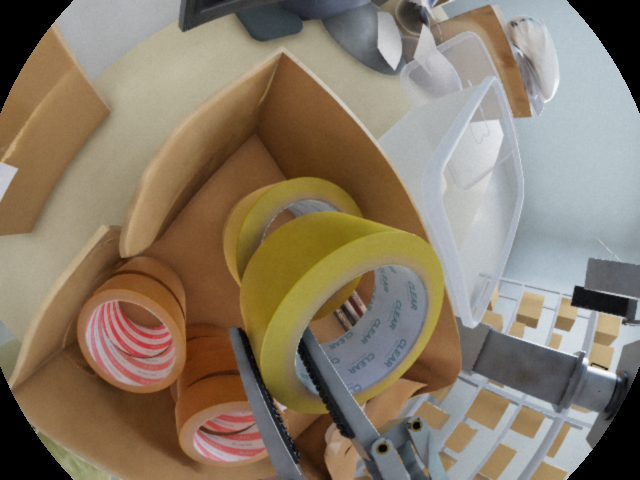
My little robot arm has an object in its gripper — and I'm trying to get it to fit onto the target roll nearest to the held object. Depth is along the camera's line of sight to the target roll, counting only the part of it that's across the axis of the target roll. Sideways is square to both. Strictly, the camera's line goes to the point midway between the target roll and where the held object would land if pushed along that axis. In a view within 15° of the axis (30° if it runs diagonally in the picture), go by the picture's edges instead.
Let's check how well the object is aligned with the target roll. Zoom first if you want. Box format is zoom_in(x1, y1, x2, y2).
zoom_in(150, 80, 500, 430)
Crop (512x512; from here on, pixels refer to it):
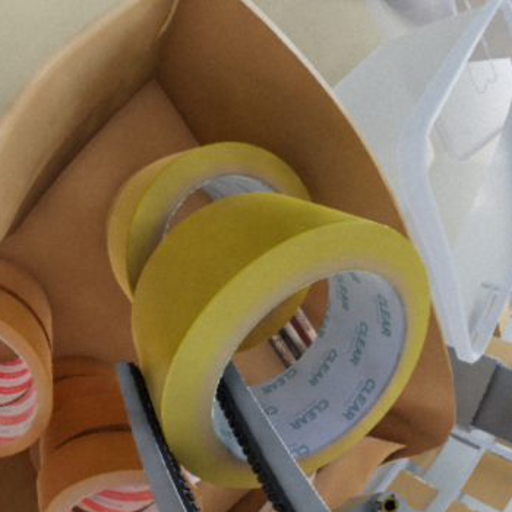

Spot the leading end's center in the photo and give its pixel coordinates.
(252, 311)

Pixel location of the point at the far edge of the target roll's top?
(308, 290)

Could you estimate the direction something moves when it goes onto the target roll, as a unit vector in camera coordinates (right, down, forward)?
[-0.52, -0.12, 0.85]

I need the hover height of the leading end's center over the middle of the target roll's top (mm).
23.2

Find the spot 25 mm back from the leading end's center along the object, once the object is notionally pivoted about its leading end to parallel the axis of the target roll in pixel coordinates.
(282, 328)

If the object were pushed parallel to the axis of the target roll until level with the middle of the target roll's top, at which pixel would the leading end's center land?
(229, 298)

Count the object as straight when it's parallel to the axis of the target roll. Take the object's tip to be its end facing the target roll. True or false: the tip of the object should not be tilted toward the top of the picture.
True

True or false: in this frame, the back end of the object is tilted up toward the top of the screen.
False

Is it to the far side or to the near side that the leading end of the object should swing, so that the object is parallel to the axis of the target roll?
near side

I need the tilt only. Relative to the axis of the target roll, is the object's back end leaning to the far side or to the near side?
near side

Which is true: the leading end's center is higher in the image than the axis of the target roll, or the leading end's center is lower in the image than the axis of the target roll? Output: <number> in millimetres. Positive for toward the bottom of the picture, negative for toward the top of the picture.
23.4
